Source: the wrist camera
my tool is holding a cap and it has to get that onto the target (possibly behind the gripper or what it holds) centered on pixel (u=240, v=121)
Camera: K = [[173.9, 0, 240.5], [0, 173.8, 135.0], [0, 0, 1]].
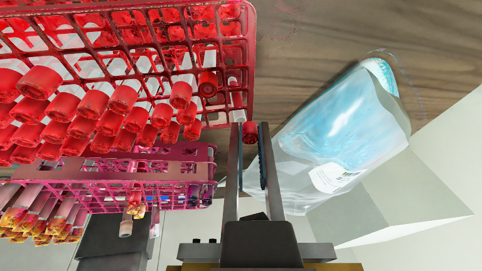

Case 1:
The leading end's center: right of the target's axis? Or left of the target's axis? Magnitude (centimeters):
right, 0.69 cm

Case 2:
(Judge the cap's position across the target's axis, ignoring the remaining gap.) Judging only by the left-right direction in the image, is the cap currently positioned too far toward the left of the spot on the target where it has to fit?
No

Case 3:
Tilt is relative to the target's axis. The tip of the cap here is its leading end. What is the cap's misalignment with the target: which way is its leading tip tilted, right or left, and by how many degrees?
Right, 9 degrees

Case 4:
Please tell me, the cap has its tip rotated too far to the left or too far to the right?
Too far to the right.

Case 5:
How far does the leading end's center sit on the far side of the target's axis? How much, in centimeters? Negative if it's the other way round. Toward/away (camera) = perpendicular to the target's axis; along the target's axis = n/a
0.37

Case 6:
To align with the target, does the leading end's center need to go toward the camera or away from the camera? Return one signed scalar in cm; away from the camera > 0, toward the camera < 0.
-0.37
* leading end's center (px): [249, 126]
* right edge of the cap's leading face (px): [257, 125]
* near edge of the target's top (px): [239, 116]
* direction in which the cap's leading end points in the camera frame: [0.00, -0.75, 0.66]
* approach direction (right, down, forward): [-0.15, -0.74, 0.65]
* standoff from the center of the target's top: 0.55 cm
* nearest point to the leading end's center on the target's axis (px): [241, 125]
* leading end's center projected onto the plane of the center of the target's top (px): [248, 122]
